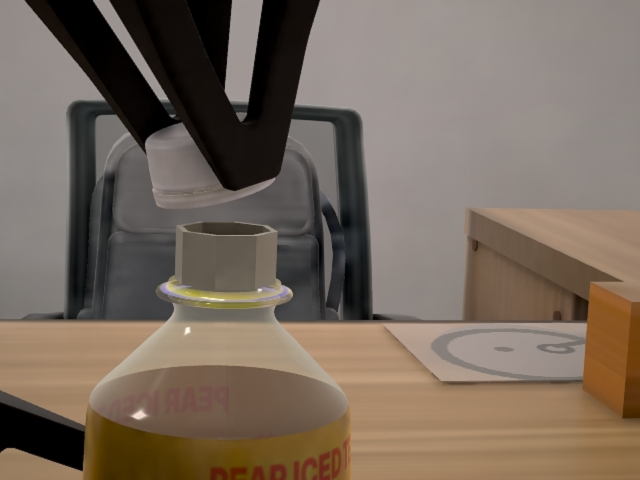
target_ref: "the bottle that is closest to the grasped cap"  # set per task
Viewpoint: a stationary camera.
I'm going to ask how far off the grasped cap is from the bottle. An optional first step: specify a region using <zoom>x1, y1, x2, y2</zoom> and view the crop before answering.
<zoom>130, 120, 320, 310</zoom>
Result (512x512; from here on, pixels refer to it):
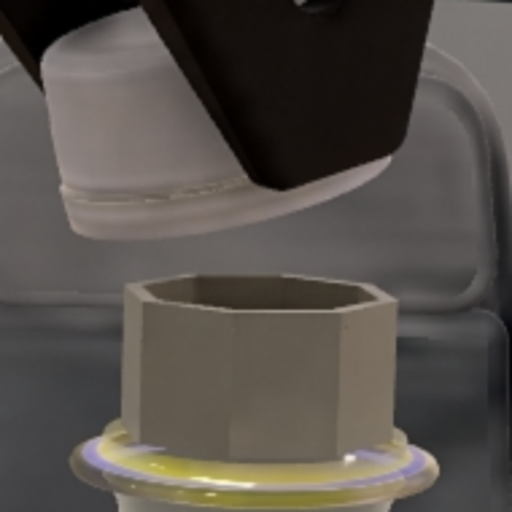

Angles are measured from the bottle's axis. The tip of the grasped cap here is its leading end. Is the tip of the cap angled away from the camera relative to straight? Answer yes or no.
yes

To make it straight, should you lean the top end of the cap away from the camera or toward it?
away

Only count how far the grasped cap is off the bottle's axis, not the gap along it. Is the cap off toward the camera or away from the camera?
away from the camera

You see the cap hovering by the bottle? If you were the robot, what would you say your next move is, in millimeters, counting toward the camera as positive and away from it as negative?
+15.3 mm
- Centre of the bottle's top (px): (260, 292)
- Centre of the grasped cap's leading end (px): (231, 188)
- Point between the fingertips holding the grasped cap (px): (245, 162)
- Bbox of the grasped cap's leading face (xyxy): [70, 139, 392, 240]
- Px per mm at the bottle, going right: 11.5
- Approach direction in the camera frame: [-0.04, 0.99, 0.15]
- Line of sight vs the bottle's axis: 82°
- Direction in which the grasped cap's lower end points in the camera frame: [0.19, 0.94, 0.28]
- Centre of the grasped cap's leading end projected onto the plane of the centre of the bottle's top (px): (229, 266)
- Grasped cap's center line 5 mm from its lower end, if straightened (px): (232, 133)
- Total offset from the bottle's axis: 15.6 mm
